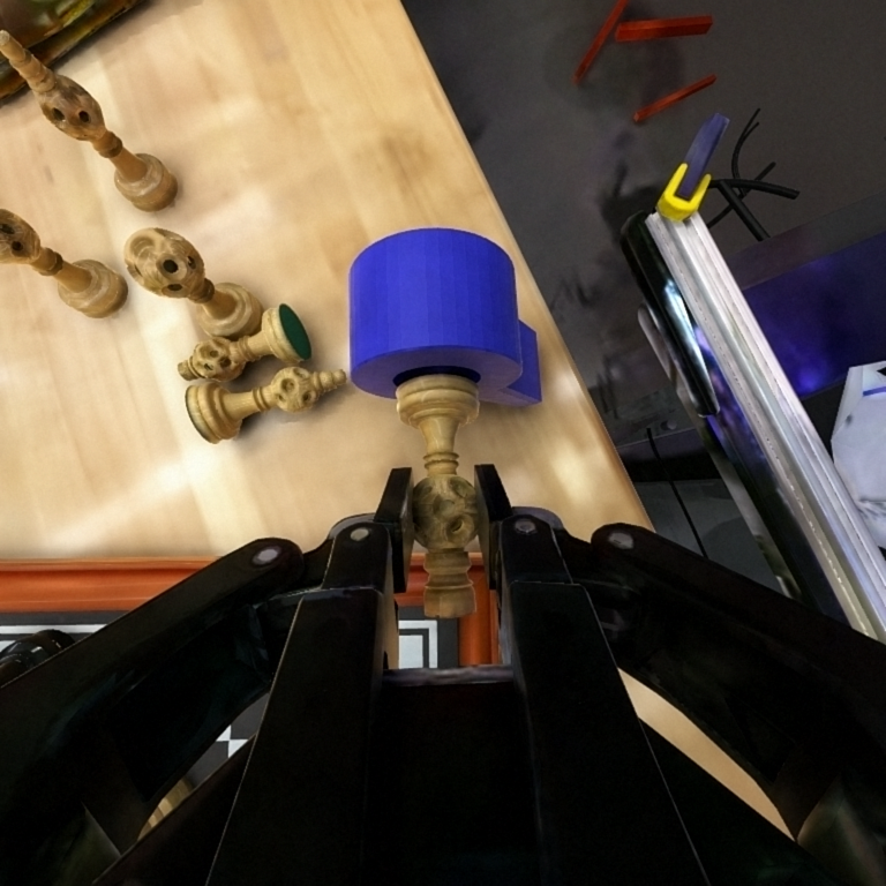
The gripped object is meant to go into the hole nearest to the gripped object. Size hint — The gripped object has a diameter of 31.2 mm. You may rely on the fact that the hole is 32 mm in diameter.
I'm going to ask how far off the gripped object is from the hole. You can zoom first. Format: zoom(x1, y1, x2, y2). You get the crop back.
zoom(230, 310, 600, 680)
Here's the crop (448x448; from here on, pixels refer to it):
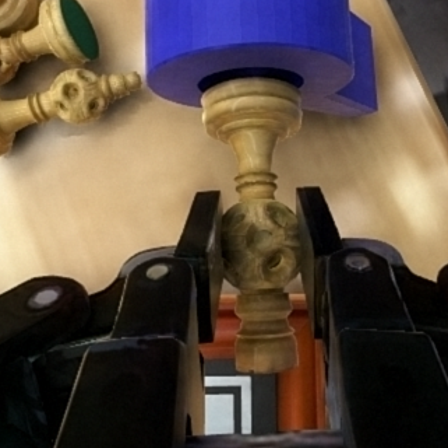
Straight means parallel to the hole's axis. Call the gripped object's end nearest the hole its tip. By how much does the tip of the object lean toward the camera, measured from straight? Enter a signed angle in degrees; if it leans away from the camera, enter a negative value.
-9°
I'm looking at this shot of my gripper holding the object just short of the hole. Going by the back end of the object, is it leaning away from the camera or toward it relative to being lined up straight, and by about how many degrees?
Toward the camera, 9°
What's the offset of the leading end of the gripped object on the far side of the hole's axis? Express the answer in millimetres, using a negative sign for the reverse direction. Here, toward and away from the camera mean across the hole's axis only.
+4.2
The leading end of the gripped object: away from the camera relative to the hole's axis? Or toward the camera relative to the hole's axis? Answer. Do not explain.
away
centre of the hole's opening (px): (250, 85)
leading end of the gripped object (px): (251, 101)
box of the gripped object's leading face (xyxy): [201, 77, 301, 120]
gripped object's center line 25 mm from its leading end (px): (255, 179)
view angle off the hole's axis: 73 degrees
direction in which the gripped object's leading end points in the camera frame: [-0.05, -0.96, 0.28]
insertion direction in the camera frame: [-0.05, -0.99, 0.12]
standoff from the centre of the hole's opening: 3.7 mm
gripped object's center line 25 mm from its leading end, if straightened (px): (255, 181)
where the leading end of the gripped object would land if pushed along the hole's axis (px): (251, 89)
